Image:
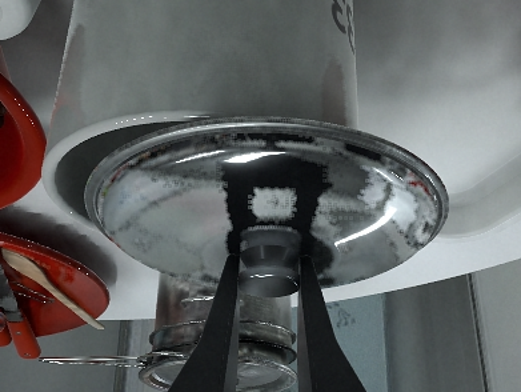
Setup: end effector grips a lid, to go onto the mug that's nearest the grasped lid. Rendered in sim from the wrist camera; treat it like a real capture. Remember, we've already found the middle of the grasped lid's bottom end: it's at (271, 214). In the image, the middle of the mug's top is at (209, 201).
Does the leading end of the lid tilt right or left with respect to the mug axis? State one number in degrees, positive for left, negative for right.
-2
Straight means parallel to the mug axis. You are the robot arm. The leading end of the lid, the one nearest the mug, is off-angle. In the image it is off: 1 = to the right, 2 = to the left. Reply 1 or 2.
1
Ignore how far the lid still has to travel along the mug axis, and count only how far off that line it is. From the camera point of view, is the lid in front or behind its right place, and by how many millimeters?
Behind, 3.7 mm
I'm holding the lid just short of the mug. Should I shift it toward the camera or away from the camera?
I should shift it toward the camera.
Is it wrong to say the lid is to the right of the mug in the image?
No
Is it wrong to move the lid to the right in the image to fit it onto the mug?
Yes
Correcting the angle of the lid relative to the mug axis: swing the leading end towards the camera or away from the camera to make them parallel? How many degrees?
Towards, 1°
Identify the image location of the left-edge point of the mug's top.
(46, 198)
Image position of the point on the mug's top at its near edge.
(203, 115)
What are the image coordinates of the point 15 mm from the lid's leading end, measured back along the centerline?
(269, 267)
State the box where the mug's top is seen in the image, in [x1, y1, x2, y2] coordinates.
[43, 117, 361, 257]
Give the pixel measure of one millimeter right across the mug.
3.9
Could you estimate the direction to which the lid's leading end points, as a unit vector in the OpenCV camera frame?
[-0.02, -0.88, 0.48]
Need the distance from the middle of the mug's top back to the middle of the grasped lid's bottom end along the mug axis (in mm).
2.0 mm
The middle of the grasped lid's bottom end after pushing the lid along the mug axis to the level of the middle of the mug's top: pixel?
(271, 208)
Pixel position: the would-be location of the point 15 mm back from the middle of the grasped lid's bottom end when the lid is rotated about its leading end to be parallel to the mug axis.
(271, 267)
